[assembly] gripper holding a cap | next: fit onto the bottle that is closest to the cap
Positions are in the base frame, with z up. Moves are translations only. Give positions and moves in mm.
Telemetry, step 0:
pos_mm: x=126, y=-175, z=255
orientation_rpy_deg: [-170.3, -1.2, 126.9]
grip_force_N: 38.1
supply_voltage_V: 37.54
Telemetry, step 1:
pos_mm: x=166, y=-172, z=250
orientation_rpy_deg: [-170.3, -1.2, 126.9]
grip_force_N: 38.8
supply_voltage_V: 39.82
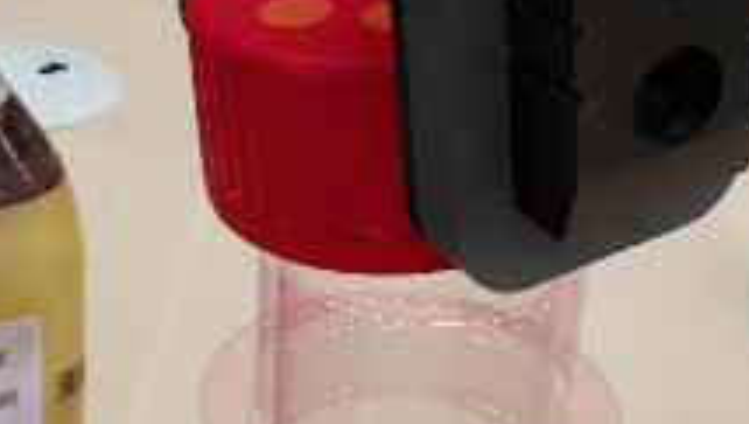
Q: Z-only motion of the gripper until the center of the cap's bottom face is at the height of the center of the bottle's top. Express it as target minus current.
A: x=0, y=0, z=-7
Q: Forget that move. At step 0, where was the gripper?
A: x=126, y=-175, z=255
